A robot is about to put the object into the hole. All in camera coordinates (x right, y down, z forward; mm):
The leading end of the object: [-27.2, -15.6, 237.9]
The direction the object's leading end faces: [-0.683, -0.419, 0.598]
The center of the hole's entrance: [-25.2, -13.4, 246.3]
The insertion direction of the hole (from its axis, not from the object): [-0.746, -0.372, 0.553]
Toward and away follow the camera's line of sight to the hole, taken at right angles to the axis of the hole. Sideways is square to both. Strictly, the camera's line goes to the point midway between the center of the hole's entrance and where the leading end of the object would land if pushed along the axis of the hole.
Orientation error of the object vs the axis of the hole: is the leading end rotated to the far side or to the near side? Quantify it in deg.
3° to the far side

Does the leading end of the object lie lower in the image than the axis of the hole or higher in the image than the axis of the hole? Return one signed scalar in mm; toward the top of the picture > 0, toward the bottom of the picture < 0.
1.2

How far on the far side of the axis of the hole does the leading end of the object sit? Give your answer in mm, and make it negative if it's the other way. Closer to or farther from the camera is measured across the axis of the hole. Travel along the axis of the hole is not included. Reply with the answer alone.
-8.5

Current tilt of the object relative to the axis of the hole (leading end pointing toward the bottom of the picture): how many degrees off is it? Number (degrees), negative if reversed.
-4
